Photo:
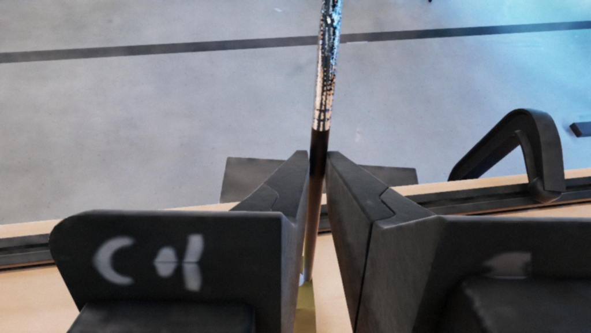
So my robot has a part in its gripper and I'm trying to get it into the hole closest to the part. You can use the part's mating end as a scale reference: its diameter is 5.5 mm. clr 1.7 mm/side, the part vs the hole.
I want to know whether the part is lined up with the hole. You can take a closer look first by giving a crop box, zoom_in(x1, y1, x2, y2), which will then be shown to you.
zoom_in(260, 233, 360, 333)
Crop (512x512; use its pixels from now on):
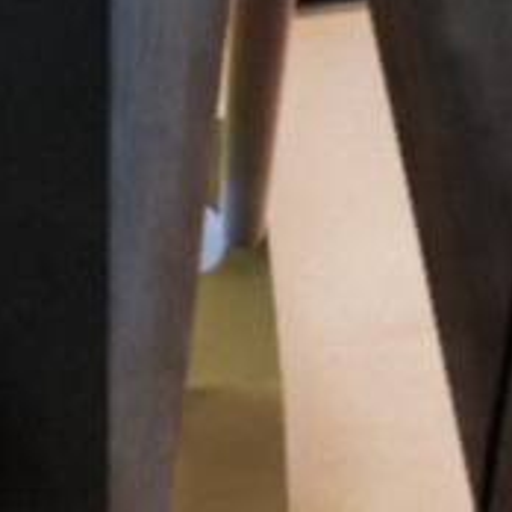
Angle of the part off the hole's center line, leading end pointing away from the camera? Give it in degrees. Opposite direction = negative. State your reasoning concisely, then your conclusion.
Leading end at [241, 233]
30 mm back along its center line: [254, 85]
If it were straight, that would be at [229, 78]
The difference has a component of 9.2 px toward the camera
At about 9.31 px/mm, that's 9.2 / 9.31 = 1.0 mm
Its back end leans asin(1.0 / 30) = 2° that way, so its leading end points away from the camera
So: 2
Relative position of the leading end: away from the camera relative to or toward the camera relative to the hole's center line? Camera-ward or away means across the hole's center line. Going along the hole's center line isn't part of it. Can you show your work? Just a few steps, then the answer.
Leading end at [241, 233], hole at [184, 238]
Gap along the axis ≈ 2.4 mm
Pushed straight in, it lands at [242, 244]
Its miss has a component of 12.6 px toward the camera
Scale that way ≈ 8.74 px/mm
Offset = 12.6 / 8.74 = 1.4 mm
So: Toward
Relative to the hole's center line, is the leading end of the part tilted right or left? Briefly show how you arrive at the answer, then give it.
Leading end at [241, 233]
30 mm back along its center line: [254, 85]
If it were straight, that would be at [229, 78]
The difference has a component of 23.7 px right
At about 10.57 px/mm, that's 23.7 / 10.57 = 2.2 mm
Its back end leans asin(2.2 / 30) = 4° that way, so its leading end points left
So: Left
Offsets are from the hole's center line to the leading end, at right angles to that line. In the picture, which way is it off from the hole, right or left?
right
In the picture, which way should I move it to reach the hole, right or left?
left
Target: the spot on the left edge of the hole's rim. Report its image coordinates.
[143, 242]
